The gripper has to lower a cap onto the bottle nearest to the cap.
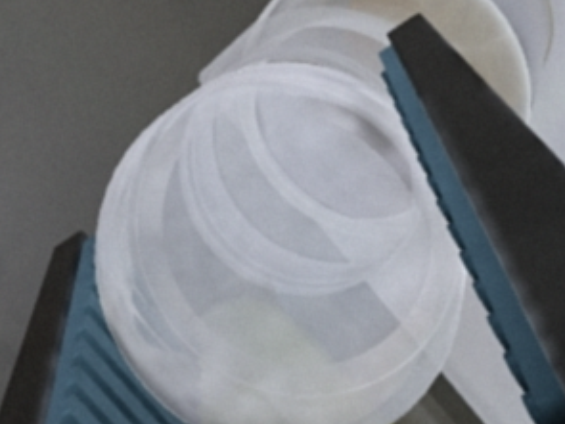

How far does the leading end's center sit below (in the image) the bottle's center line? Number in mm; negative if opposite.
+4.5
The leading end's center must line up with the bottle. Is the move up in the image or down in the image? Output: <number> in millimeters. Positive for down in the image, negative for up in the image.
-4.5
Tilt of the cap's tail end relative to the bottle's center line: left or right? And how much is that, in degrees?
right, 8°
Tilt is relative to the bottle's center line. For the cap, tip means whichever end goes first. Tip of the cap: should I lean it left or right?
Right.
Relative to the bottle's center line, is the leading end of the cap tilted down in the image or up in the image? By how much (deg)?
down, 7°
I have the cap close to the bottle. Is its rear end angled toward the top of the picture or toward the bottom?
Top
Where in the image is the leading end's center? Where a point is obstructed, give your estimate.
(291, 229)
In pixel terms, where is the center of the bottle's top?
(295, 172)
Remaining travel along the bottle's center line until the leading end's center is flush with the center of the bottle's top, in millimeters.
10.0 mm
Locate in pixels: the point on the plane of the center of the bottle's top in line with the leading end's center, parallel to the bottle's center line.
(311, 206)
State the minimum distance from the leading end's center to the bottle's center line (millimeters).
5.1 mm
